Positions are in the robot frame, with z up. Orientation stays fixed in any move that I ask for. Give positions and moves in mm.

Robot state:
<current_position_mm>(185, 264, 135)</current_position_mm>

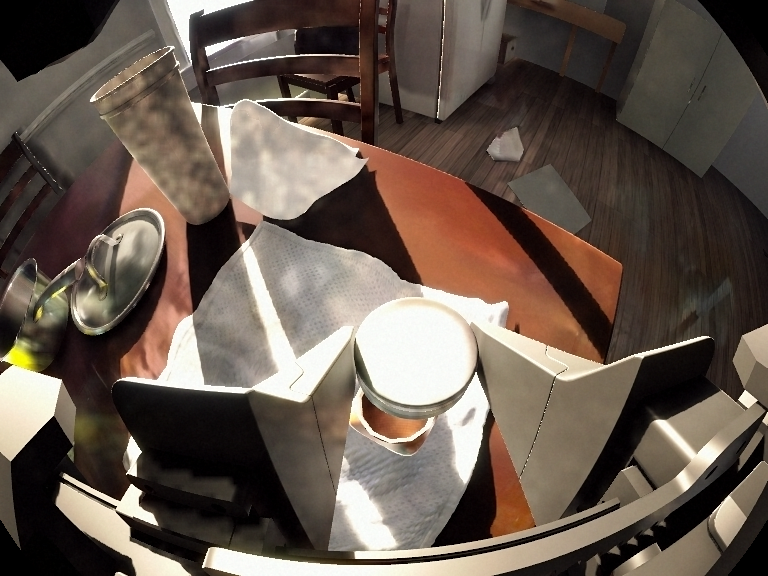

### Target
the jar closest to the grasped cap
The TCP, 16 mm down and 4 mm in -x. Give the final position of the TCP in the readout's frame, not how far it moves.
(181, 264, 119)
